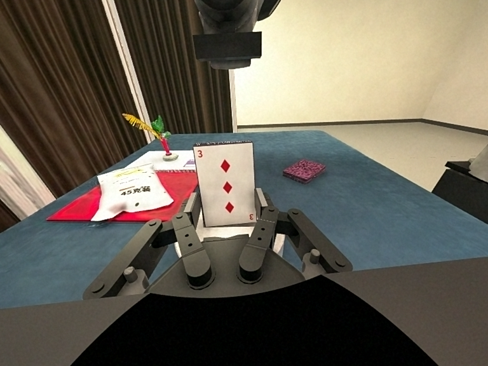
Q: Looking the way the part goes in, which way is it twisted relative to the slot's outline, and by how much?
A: Counterclockwise, 5°

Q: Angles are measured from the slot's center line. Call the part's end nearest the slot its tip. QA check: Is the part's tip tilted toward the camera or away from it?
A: The tip is tilted 13° toward the camera.

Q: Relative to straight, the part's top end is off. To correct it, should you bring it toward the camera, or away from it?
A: toward
